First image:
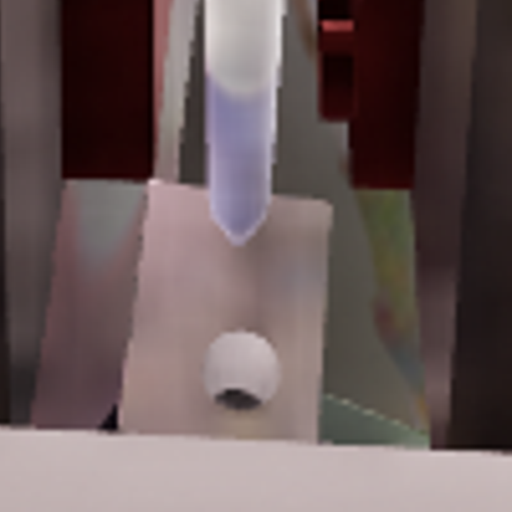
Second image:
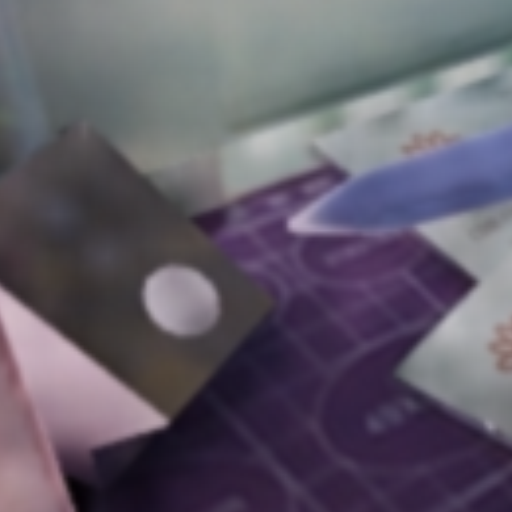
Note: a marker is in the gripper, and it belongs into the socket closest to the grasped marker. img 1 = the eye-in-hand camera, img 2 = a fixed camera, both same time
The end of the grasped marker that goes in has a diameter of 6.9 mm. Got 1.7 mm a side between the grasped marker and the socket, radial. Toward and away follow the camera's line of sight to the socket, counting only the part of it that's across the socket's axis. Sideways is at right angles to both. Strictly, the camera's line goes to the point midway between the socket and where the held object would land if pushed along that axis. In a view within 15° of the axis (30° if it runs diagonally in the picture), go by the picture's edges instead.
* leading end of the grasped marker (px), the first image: (237, 239)
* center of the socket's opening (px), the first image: (240, 370)
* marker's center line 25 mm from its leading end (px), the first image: (239, 170)
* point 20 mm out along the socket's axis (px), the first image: (245, 312)
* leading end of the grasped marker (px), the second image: (293, 226)
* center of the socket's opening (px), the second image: (182, 301)
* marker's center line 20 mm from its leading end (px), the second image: (409, 192)
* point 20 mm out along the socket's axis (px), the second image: (255, 266)
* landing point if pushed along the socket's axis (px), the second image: (158, 294)
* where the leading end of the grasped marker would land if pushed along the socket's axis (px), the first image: (229, 347)
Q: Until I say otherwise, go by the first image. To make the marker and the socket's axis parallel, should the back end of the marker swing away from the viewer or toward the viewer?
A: away
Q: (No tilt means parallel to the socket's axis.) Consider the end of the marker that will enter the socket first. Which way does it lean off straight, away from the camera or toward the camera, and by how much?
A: Away from the camera, 6°
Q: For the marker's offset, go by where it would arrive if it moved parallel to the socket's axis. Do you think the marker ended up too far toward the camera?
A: No
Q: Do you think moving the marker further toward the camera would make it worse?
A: No
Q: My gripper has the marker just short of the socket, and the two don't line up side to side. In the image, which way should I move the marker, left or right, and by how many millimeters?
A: Right, 1.7 mm
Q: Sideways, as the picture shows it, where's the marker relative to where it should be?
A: Too far left
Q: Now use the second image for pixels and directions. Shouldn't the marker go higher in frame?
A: No
